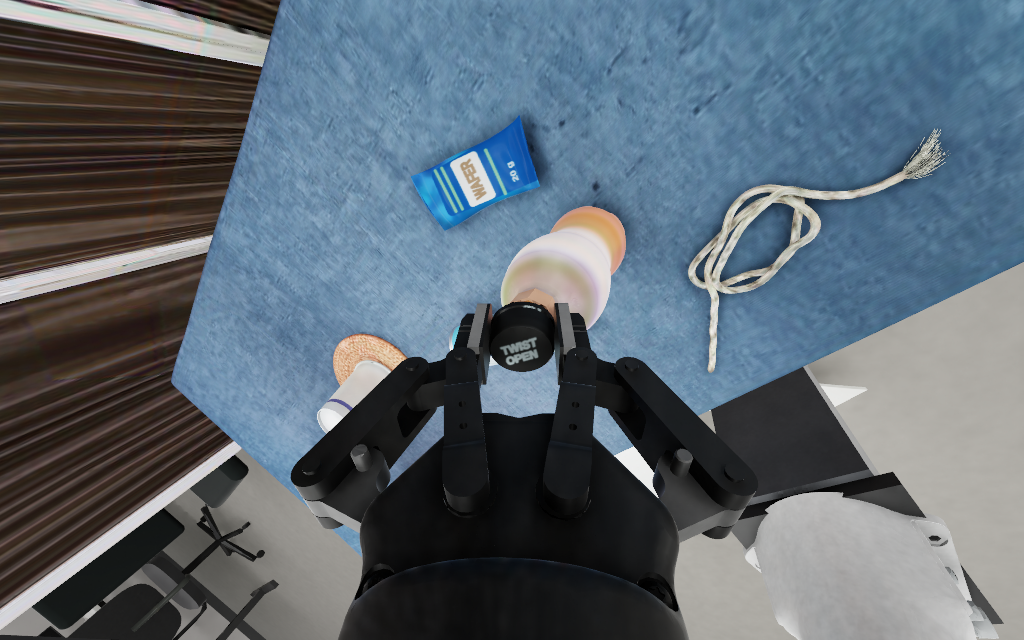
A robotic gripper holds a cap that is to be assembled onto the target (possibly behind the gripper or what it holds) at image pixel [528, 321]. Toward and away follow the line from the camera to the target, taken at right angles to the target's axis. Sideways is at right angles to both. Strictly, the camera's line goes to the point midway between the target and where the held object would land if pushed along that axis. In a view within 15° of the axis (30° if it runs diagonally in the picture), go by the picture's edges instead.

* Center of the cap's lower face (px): (522, 327)
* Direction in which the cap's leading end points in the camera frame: [0.04, -0.63, 0.78]
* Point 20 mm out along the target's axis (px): (516, 339)
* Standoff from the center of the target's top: 9 mm
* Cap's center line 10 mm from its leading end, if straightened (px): (516, 336)
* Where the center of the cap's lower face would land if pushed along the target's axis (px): (527, 320)
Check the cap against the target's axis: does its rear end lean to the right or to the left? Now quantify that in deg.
20° right
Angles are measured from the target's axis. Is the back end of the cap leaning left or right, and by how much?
Right, 20°
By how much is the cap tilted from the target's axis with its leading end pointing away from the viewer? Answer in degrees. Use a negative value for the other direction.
-3
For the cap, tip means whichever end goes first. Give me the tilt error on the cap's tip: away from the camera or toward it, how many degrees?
Toward the camera, 3°
